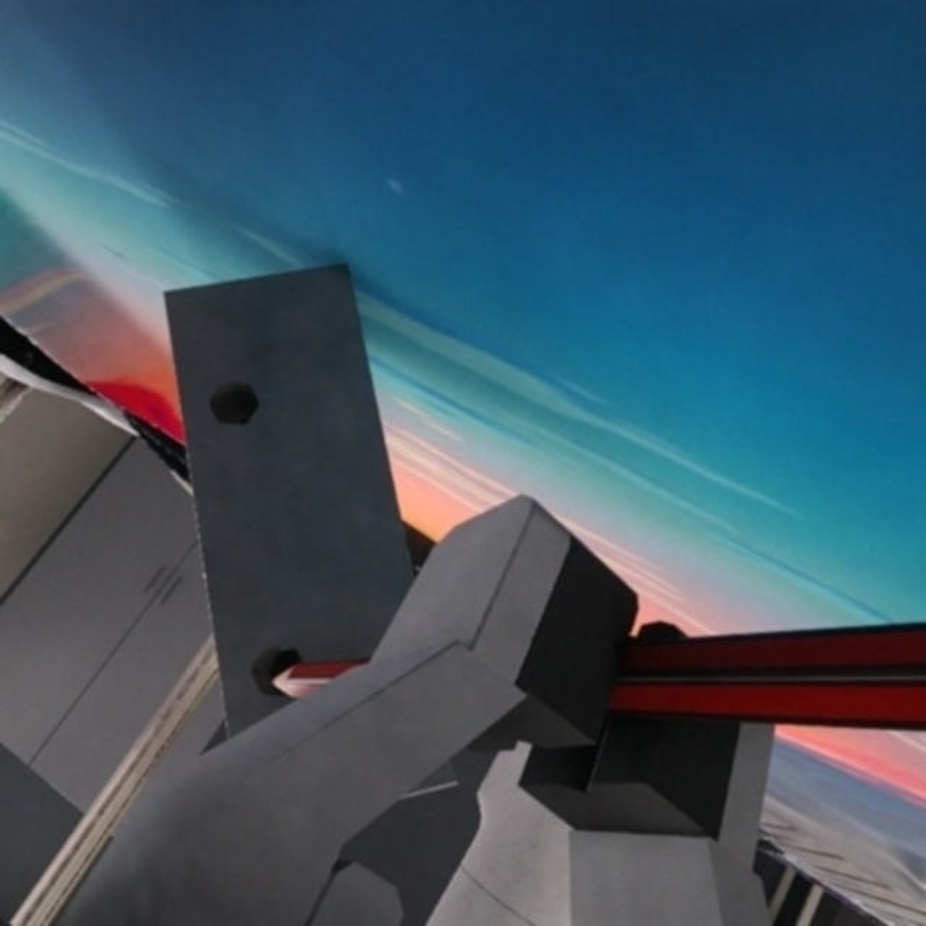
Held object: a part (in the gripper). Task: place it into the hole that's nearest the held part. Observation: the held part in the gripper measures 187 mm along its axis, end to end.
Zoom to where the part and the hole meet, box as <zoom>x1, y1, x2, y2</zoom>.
<zoom>200, 600, 370, 770</zoom>
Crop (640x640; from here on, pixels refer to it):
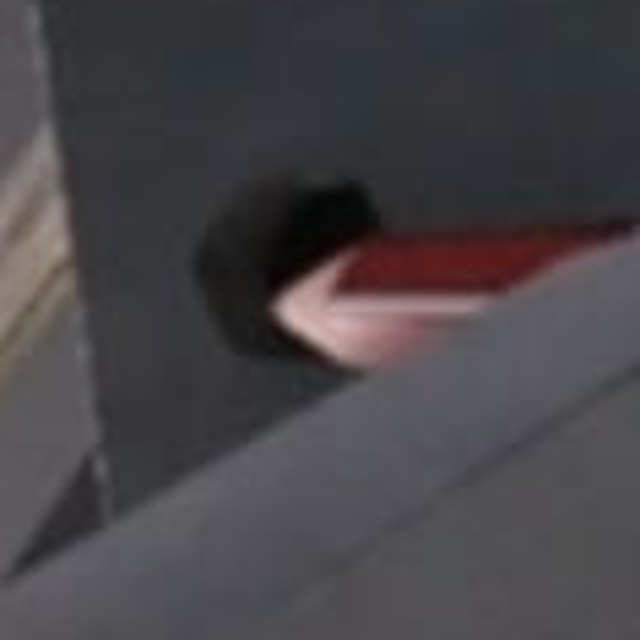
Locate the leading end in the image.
x=274, y=306
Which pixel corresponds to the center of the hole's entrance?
x=294, y=264
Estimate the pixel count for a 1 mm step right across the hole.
17.8
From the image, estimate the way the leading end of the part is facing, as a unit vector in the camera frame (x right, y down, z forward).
[-0.51, 0.23, 0.83]
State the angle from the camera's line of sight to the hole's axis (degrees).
8°
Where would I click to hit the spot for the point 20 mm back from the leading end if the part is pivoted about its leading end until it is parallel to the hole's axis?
x=214, y=306
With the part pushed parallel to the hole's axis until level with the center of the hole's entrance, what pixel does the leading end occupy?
x=295, y=306
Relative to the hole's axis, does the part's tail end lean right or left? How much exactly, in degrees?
Right, 26°
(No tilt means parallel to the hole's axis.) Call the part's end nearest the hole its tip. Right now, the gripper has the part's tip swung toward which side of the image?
Left
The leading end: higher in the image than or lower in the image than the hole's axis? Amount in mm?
Lower, 2.3 mm
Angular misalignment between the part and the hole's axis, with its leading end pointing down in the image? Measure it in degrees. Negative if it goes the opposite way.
0
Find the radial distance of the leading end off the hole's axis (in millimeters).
2.3 mm
